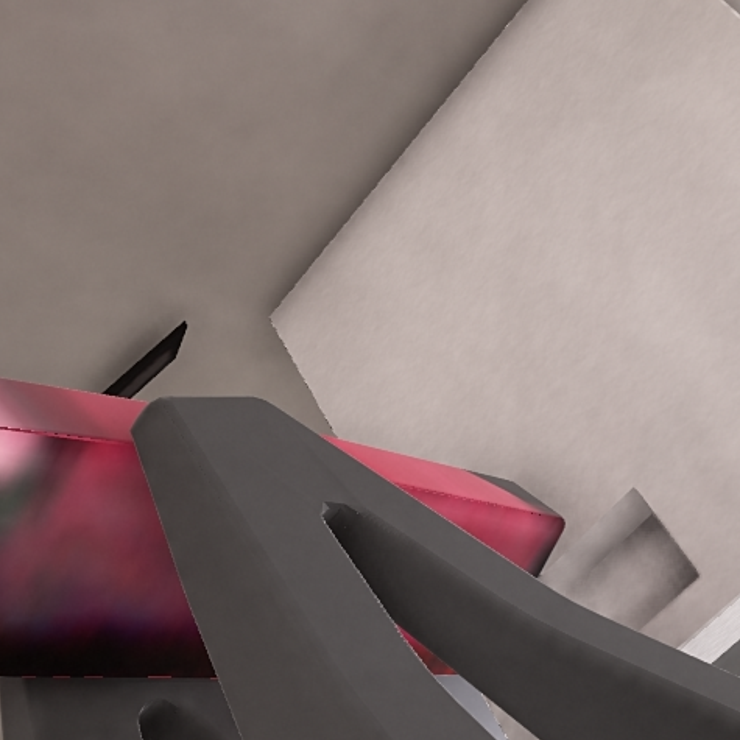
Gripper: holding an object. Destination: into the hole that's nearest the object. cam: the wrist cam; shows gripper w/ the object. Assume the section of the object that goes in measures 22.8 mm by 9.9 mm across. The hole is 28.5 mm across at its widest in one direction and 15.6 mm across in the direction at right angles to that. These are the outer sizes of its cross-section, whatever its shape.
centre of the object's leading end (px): (503, 576)
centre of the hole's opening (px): (594, 596)
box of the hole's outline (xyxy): [500, 485, 700, 706]
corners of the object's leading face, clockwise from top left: (517, 480), (572, 520), (489, 674), (438, 629)
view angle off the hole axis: 31°
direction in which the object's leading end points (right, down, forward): [0.58, 0.18, 0.79]
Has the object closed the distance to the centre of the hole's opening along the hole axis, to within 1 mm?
no
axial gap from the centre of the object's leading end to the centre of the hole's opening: 18.1 mm
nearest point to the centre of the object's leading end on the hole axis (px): (519, 592)
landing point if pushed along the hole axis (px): (579, 582)
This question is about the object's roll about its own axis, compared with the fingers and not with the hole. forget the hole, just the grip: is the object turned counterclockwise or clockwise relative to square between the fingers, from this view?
counterclockwise
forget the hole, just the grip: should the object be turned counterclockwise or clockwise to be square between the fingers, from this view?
clockwise
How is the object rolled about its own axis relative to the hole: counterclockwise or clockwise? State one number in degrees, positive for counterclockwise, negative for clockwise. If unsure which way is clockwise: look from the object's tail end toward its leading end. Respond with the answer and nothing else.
19
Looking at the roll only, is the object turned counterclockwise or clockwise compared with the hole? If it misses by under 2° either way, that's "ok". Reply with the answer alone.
counterclockwise
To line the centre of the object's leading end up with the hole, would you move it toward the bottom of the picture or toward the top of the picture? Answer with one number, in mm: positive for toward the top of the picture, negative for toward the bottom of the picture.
-1.8
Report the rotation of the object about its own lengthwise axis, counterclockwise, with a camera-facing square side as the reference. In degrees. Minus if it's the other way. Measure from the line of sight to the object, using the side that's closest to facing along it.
-29
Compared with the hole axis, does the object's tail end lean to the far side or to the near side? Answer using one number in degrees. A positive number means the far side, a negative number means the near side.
0
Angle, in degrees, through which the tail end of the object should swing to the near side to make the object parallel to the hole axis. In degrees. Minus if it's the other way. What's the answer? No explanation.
0
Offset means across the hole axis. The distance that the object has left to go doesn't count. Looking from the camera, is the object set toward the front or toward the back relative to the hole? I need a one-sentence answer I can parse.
It is set toward the back.
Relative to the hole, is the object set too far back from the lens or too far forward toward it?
Too far back from the lens, 2.5 mm.
